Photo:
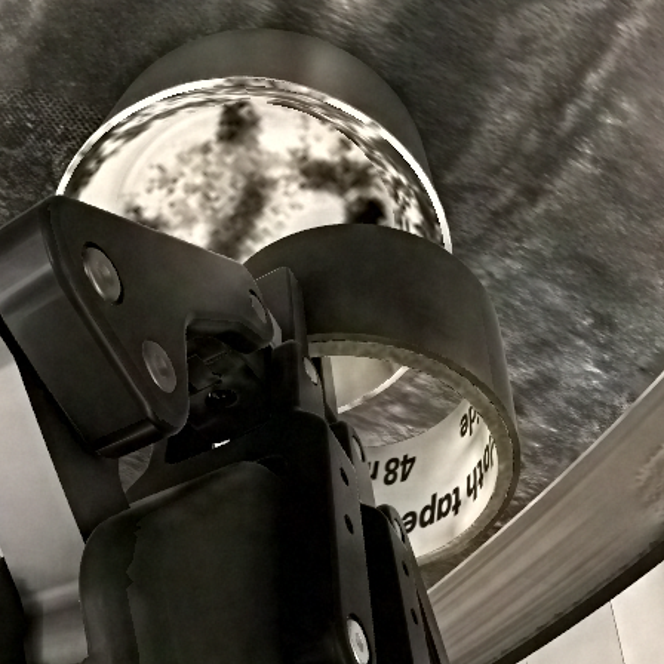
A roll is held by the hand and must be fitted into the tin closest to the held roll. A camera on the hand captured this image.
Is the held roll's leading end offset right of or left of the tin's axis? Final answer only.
Right

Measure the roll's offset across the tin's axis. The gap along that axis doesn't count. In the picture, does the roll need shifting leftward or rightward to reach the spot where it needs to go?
It needs shifting leftward.

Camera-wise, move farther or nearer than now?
Nearer

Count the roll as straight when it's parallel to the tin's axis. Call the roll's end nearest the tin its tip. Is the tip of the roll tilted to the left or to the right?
The tip is tilted to the right.
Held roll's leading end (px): (354, 354)
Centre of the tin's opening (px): (245, 278)
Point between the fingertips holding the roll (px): (267, 320)
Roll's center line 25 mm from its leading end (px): (350, 411)
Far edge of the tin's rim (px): (244, 422)
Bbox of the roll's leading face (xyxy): [209, 222, 500, 457]
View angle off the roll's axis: 38°
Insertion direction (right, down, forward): [0.13, -0.58, 0.80]
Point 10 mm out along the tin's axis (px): (241, 298)
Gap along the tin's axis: 4.7 mm
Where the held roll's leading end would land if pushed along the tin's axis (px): (354, 344)
